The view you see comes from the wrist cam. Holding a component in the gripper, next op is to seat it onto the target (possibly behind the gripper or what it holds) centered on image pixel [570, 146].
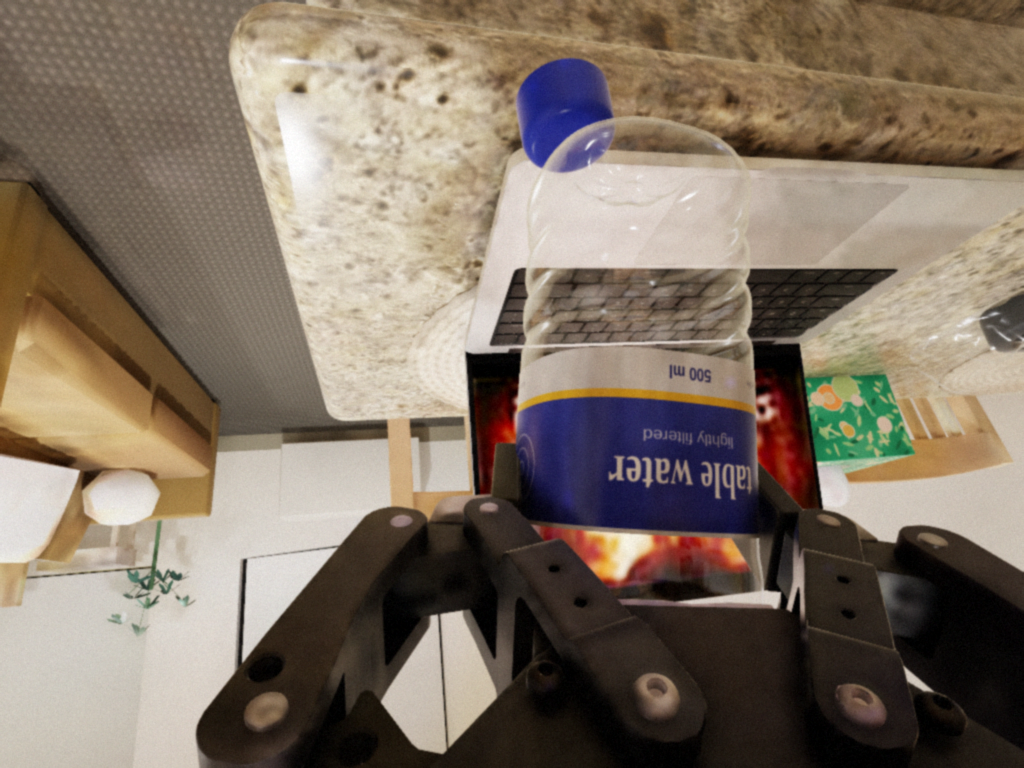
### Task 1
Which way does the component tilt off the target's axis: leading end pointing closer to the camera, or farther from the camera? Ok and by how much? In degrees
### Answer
closer, 6°
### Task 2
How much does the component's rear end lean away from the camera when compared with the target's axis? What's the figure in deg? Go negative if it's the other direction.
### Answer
6
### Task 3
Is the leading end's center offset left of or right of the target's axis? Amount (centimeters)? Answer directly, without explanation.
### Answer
right, 1.74 cm
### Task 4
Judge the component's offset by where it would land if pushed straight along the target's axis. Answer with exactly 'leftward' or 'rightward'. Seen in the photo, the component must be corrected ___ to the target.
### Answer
leftward
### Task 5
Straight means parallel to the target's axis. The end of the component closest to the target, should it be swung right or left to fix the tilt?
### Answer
It should be swung left.
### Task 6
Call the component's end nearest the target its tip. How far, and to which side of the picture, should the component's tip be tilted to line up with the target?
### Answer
11° to the left
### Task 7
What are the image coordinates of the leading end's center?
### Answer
(632, 169)
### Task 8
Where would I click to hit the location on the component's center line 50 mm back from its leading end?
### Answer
(630, 323)
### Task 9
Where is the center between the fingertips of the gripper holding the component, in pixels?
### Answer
(617, 469)
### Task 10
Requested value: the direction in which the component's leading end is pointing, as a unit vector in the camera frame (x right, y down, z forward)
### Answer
[0.06, -0.98, 0.20]
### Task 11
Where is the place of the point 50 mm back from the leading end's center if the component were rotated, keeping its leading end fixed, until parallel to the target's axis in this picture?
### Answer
(664, 313)
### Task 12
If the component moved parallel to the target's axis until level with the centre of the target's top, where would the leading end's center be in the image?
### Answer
(624, 133)
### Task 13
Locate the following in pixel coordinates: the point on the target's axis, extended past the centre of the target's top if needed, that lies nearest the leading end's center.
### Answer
(576, 182)
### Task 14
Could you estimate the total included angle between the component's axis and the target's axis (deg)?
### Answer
13°
